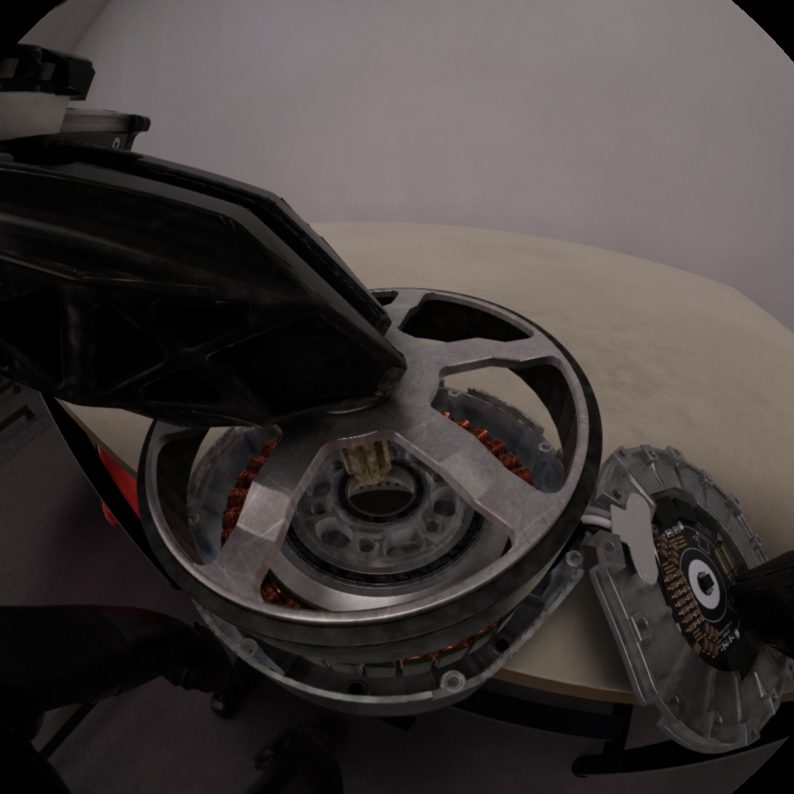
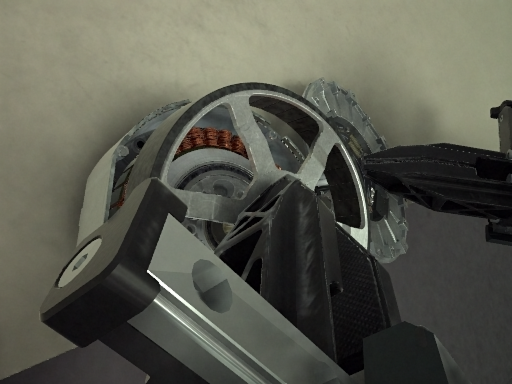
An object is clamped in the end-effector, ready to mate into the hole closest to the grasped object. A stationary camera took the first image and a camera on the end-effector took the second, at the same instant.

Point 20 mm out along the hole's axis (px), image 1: (376, 417)
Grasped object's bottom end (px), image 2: (229, 226)
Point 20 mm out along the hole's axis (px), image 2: (265, 215)
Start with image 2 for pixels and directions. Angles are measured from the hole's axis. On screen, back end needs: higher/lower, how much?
Higher, 8.5°
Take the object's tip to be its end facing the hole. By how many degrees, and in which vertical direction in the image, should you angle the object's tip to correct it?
8.5° down
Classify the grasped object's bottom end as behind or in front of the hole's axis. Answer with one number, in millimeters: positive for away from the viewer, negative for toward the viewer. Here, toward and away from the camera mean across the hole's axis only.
-2
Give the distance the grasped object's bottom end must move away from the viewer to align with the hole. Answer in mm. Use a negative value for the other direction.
2
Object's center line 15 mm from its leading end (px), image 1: (360, 428)
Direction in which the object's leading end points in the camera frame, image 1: [0.10, 0.76, 0.65]
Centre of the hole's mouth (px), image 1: (380, 487)
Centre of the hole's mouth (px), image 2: (231, 228)
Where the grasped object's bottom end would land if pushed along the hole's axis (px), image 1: (373, 482)
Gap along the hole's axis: 3 mm
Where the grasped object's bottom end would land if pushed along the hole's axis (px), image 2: (225, 228)
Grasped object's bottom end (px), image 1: (372, 474)
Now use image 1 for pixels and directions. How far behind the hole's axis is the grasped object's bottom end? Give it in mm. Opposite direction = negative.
2
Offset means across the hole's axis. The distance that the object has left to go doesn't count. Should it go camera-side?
Yes.
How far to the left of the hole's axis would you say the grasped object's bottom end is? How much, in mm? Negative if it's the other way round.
2
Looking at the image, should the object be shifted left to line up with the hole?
No
